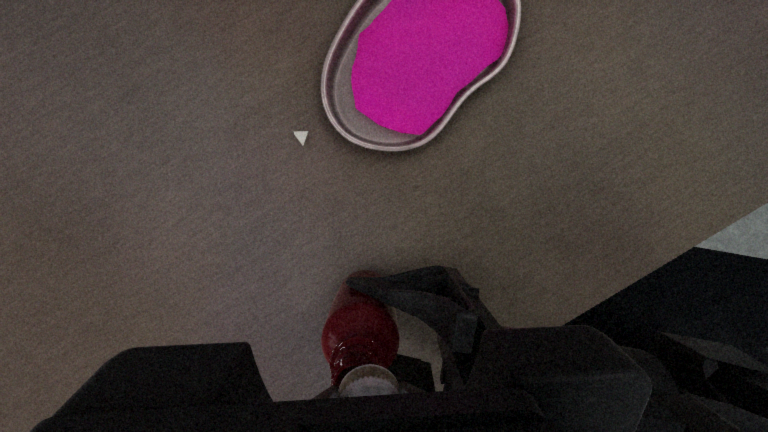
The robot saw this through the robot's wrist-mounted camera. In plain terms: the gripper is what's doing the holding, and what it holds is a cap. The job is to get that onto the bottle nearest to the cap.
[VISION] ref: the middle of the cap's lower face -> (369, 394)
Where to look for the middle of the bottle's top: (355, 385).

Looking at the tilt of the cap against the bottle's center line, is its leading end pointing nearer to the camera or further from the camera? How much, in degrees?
Further, 2°

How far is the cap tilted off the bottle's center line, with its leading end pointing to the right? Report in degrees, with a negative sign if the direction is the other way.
-3

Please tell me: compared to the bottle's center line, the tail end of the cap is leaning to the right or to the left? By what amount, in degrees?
Right, 3°

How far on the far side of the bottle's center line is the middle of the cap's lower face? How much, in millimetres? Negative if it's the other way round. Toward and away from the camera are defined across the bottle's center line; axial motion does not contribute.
-3.8
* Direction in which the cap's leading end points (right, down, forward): [-0.09, -0.05, 0.99]
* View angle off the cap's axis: 33°
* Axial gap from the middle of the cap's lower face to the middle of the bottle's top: 12.0 mm
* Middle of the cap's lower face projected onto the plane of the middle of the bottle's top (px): (369, 379)
